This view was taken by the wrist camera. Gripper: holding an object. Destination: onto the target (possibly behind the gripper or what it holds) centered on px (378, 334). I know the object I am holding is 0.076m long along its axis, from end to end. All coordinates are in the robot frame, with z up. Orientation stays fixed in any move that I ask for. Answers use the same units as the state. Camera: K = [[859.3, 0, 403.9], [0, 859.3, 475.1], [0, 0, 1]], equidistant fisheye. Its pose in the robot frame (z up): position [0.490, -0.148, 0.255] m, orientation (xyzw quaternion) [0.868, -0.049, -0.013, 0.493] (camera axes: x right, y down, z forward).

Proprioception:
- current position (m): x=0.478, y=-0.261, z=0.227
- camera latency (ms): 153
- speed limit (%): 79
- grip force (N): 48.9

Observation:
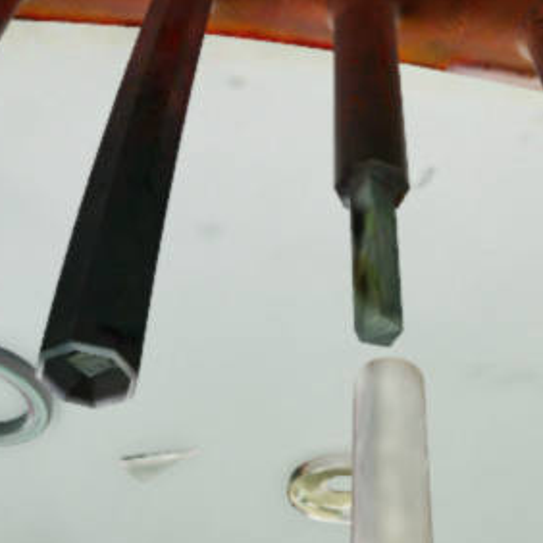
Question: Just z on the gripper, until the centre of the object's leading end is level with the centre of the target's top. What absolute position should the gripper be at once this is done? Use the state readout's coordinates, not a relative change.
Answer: x=0.478, y=-0.261, z=0.217
